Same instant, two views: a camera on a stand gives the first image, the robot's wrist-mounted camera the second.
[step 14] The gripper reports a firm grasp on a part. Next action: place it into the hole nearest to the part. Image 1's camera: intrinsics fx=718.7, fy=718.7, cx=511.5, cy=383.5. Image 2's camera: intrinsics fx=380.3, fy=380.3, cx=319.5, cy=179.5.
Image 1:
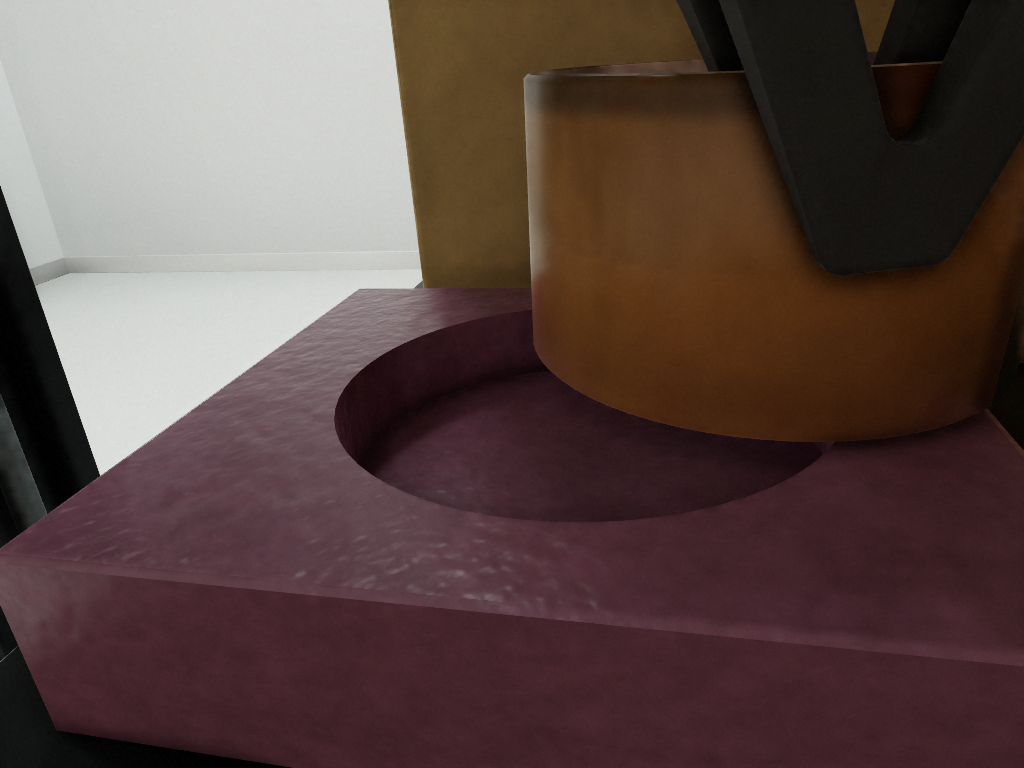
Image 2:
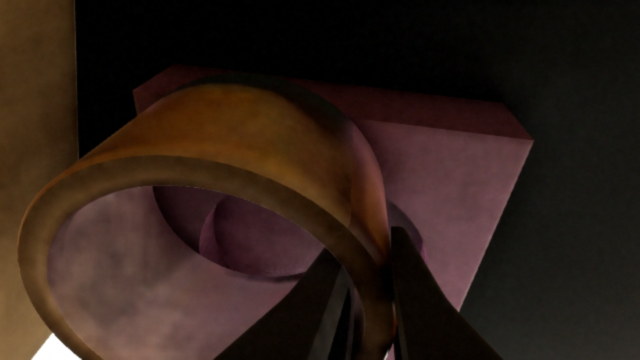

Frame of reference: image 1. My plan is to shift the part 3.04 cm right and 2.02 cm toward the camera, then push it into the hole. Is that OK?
No. That move goes the wrong way. Shift the part 3.04 cm left and 2.02 cm toward the camera. Then guide it straight in.
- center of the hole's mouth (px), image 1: (580, 380)
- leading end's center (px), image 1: (752, 335)
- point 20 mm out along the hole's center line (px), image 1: (577, 269)
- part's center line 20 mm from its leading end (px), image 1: (763, 230)
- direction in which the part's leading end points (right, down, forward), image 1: [0.05, 0.91, 0.42]
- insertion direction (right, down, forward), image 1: [0.07, 0.91, 0.40]
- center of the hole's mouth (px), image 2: (310, 269)
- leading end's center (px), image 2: (256, 199)
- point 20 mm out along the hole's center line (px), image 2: (303, 314)
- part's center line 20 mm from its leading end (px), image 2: (239, 238)
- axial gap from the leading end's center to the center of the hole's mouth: 0.14 cm
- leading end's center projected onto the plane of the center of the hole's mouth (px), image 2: (257, 196)
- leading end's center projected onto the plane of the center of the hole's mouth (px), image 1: (752, 341)
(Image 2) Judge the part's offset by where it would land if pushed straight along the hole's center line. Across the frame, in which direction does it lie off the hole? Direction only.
left
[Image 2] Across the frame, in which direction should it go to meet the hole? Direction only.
right
